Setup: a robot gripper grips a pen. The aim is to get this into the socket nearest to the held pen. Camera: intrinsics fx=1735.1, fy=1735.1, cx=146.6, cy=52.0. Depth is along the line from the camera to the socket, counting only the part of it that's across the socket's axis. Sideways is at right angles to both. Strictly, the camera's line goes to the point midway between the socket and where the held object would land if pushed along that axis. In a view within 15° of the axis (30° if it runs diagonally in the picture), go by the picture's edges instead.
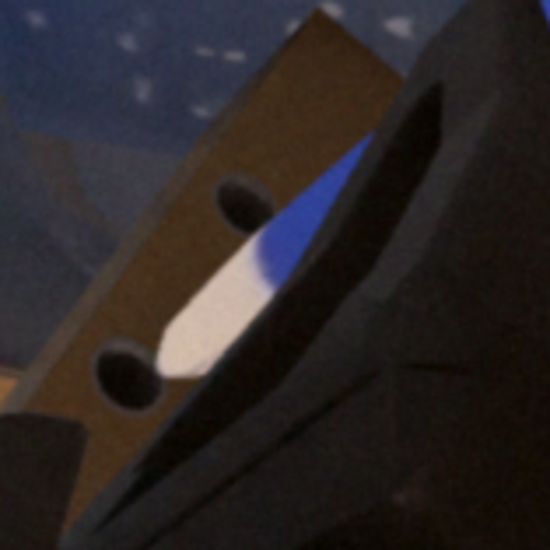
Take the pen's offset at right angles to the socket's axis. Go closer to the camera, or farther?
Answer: Farther.
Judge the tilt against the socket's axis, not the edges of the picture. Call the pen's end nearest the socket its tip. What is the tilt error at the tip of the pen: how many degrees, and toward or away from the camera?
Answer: 2° away from the camera
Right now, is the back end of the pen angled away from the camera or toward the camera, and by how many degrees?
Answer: Toward the camera, 2 degrees
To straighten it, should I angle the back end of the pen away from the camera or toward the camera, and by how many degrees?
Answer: Away from the camera, 2 degrees
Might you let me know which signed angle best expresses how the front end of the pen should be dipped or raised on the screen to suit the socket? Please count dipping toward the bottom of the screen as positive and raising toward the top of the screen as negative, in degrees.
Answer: +2°
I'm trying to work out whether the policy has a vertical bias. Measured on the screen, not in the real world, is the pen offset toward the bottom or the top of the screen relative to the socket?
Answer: Bottom
